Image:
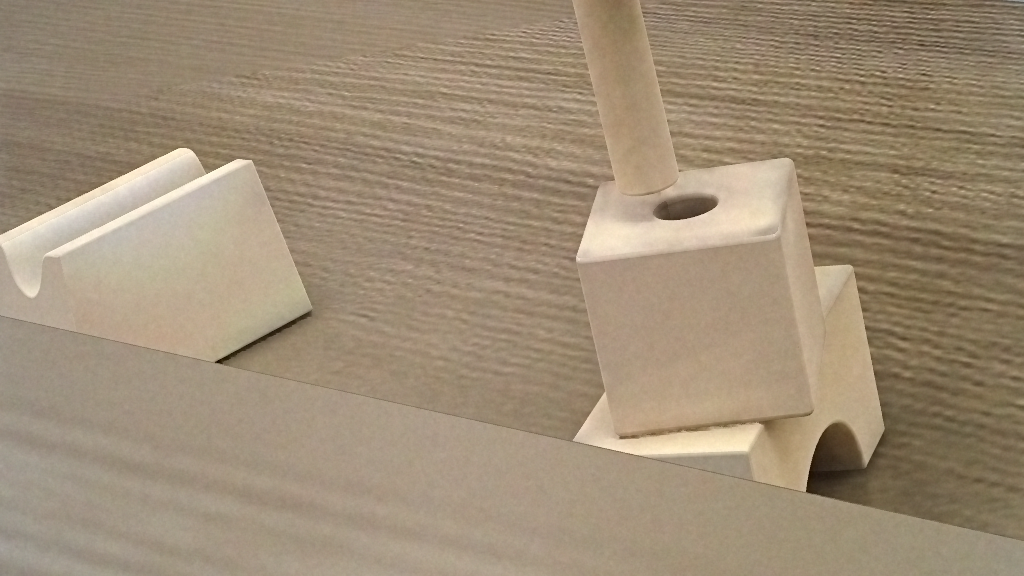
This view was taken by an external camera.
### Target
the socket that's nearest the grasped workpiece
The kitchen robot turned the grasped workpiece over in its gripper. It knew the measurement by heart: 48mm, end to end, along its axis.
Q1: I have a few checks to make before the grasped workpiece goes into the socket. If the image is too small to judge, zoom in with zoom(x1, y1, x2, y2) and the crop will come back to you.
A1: zoom(470, 0, 880, 410)
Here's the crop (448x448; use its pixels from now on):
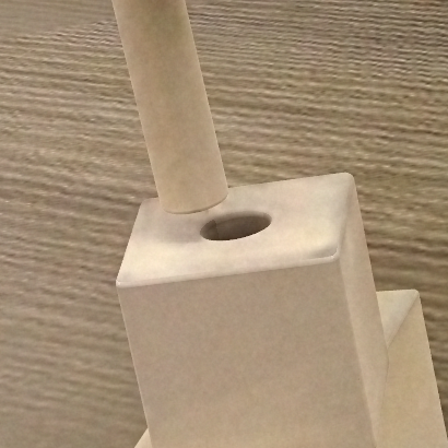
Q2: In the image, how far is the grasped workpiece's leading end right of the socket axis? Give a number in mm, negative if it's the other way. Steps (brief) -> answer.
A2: Lower end at (195, 201), socket at (235, 224)
Gap along the axis ≈ 4.6 mm
Pushed straight in, it lands at (202, 232)
Its miss has a component of 34.2 px left
Scale that way ≈ 7.45 px/mm
Offset = 34.2 / 7.45 = 4.6 mm
So: -4.6
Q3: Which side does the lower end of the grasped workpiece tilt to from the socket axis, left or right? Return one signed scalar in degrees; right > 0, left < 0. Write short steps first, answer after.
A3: Lower end at (195, 201)
20 mm back along its center line: (163, 63)
If it were straight, that would be at (165, 63)
The difference has a component of 2.0 px left
At about 7.6 px/mm, that's 2.0 / 7.6 = 0.3 mm
Its top leans asin(0.3 / 20) = 1° that way, so its lower end points right
So: 1
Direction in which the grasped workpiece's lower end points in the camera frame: [0.23, 0.90, 0.38]
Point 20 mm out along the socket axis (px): (205, 86)
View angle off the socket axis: 68 degrees
